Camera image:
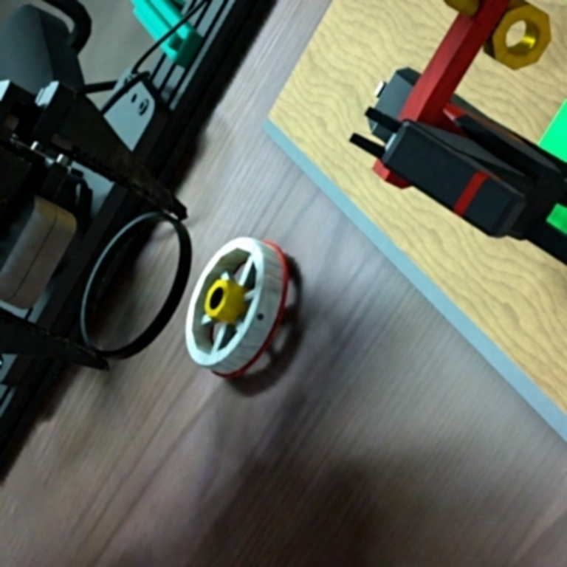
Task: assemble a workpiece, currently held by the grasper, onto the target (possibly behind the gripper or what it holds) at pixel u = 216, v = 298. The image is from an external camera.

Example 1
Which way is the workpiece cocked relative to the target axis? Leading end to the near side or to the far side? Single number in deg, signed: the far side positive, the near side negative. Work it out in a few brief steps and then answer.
Leading end at (140, 287)
10 mm back along its center line: (123, 279)
If it were straight, that would be at (121, 280)
The difference has a component of 1.0 px to the near side
At about 0.9 px/mm, that's 1.0 / 0.9 = 1.1 mm
Its back end leans asin(1.1 / 10) = 6° that way, so its leading end points to the far side
=> 6
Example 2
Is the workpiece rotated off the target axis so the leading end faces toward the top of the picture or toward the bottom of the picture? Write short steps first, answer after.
Leading end at (140, 287)
10 mm back along its center line: (123, 279)
If it were straight, that would be at (121, 280)
The difference has a component of 2.0 px toward the top of the picture
At about 2.19 px/mm, that's 2.0 / 2.19 = 0.9 mm
Its back end leans asin(0.9 / 10) = 5° that way, so its leading end points toward the bottom of the picture
=> down
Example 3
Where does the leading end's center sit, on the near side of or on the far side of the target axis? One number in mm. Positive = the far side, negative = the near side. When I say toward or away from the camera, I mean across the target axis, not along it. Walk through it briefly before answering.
Leading end at (140, 287), target at (216, 298)
Gap along the axis ≈ 39.8 mm
Pushed straight on, it lands at (211, 314)
Its miss has a component of 1.6 px to the near side
Scale that way ≈ 0.99 px/mm
Offset = 1.6 / 0.99 = 1.6 mm
=> -1.6
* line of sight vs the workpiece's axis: 59 degrees
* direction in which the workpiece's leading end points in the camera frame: [0.70, 0.39, 0.60]
